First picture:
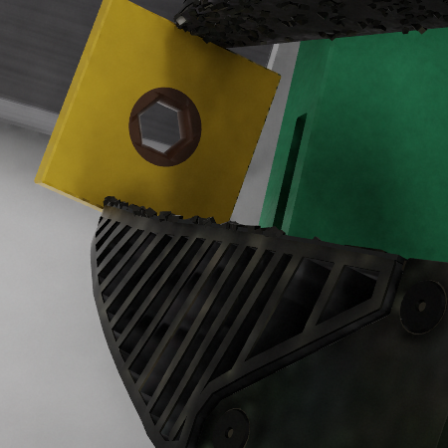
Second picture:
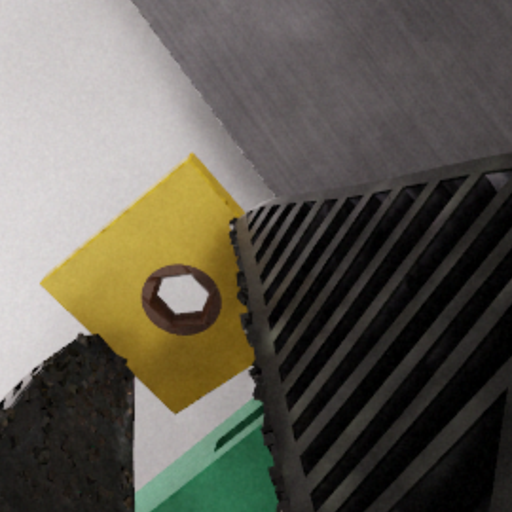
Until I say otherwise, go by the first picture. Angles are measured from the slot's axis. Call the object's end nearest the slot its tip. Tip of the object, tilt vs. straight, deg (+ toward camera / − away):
-8°

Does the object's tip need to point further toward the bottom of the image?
No

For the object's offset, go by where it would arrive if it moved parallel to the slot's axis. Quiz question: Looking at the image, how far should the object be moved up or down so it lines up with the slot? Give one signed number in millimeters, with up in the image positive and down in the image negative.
-3.8 mm

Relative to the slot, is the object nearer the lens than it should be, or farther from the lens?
Nearer

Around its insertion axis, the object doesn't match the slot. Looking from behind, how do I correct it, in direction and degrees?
Counter-clockwise by 6°
